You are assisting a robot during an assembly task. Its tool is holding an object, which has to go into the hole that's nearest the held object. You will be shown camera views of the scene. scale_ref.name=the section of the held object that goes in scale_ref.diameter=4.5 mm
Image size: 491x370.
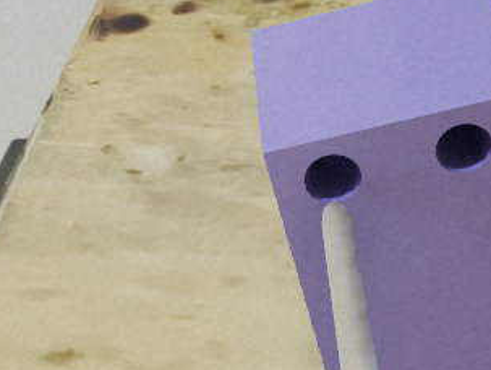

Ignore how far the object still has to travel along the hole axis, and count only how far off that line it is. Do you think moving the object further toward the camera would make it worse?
Yes
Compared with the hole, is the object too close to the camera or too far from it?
Too close
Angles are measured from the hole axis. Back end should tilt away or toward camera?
away
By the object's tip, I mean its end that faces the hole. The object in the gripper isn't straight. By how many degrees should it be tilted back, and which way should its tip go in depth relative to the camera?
12°, tip toward the camera
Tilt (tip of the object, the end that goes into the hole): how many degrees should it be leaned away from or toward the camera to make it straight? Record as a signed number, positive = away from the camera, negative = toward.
-12°
